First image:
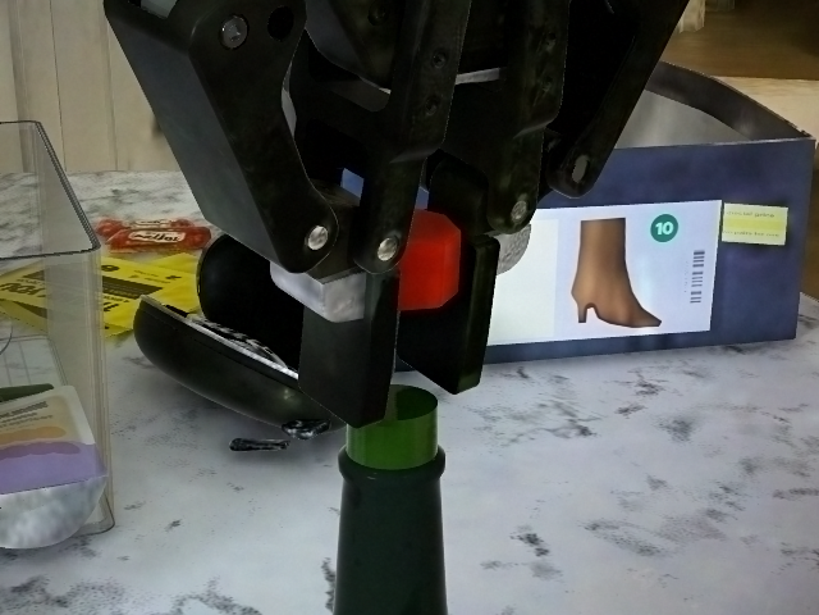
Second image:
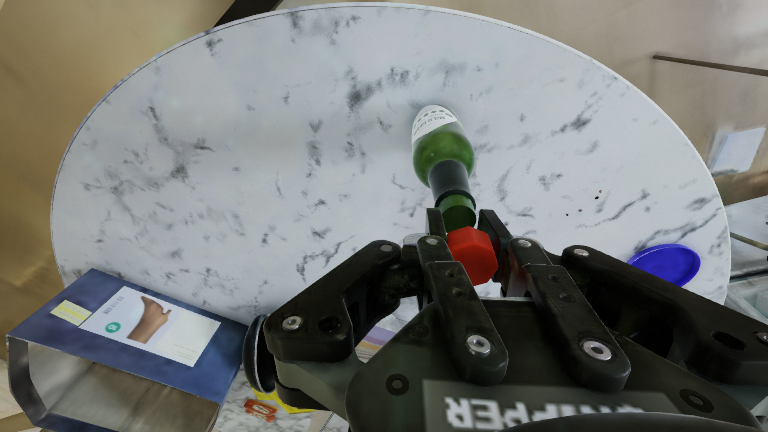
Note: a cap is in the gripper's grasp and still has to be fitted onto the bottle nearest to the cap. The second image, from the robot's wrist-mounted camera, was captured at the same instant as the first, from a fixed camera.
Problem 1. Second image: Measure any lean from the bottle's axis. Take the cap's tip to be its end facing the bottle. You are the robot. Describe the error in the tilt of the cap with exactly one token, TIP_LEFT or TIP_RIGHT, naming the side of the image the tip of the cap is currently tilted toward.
TIP_LEFT
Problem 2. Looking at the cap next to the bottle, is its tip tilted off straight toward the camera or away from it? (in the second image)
Its tip is tilted off away from the camera.
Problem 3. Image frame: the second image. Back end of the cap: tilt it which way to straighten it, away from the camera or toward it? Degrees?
Away from the camera, 5°
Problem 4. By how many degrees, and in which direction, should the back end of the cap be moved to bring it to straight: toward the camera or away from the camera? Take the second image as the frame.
5°, away from the camera
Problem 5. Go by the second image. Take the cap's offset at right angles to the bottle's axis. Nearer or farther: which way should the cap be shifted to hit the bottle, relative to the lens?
Farther
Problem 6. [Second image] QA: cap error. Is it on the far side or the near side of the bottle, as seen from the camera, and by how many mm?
Near side, 2.1 mm
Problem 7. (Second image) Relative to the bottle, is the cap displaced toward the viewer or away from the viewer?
Toward the viewer
